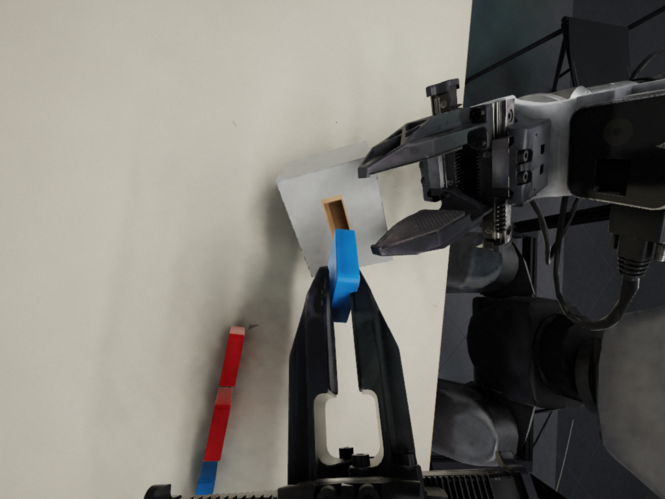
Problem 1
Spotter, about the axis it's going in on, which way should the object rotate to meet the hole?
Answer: Counterclockwise

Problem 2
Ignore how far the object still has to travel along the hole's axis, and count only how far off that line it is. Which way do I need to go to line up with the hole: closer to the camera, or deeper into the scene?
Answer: Closer to the camera.

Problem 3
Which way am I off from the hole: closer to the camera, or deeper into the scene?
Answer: Deeper into the scene.

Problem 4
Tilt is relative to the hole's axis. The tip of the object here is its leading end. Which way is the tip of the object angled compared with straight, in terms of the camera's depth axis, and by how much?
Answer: Toward the camera, 12°

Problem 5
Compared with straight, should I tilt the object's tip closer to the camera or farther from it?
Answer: Farther from the camera.

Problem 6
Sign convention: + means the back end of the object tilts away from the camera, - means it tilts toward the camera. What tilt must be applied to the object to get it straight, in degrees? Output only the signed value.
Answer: -12

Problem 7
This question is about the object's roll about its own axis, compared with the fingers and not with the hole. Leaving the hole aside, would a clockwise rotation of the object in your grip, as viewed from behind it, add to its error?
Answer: Yes

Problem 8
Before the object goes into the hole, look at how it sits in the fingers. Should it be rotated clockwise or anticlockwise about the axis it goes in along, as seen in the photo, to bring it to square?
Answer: It should be rotated anticlockwise.
